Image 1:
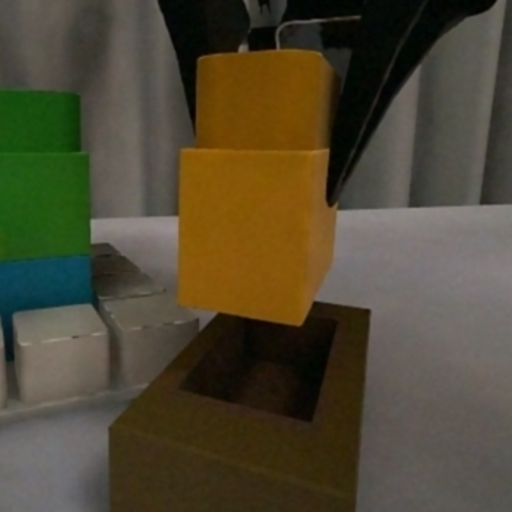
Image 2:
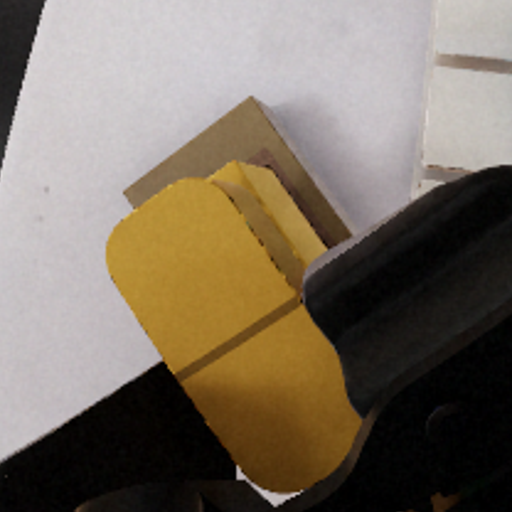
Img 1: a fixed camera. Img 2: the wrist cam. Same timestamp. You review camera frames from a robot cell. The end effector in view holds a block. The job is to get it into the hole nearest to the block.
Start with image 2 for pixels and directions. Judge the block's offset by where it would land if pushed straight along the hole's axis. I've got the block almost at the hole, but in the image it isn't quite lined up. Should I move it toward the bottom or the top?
top

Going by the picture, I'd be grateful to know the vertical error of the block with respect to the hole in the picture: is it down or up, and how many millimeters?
Down, 0.9 mm

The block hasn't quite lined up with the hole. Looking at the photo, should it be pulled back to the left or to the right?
It should be pulled back to the left.

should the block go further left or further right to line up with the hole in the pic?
further left

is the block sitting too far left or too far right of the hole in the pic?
too far right
